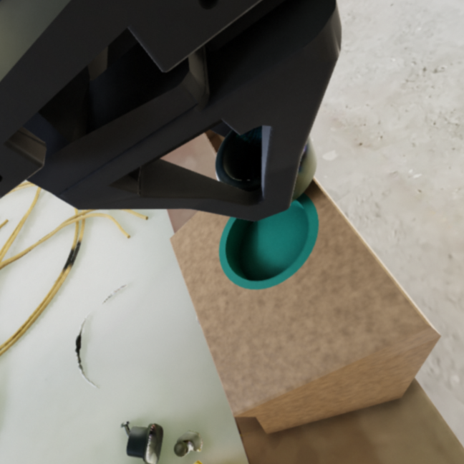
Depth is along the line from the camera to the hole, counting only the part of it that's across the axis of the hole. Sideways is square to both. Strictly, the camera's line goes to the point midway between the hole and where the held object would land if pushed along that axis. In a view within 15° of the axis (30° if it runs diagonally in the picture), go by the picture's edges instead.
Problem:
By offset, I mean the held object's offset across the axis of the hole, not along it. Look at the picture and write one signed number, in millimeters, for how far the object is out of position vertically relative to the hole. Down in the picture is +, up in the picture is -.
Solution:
-20.0 mm
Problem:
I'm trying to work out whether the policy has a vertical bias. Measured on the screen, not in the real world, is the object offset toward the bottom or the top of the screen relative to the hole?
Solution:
Top
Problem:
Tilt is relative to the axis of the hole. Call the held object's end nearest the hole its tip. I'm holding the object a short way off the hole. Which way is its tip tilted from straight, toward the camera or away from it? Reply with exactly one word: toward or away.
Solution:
away
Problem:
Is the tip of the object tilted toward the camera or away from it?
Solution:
away
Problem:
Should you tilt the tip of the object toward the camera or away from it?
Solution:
toward
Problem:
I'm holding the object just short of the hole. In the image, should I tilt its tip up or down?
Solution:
Up
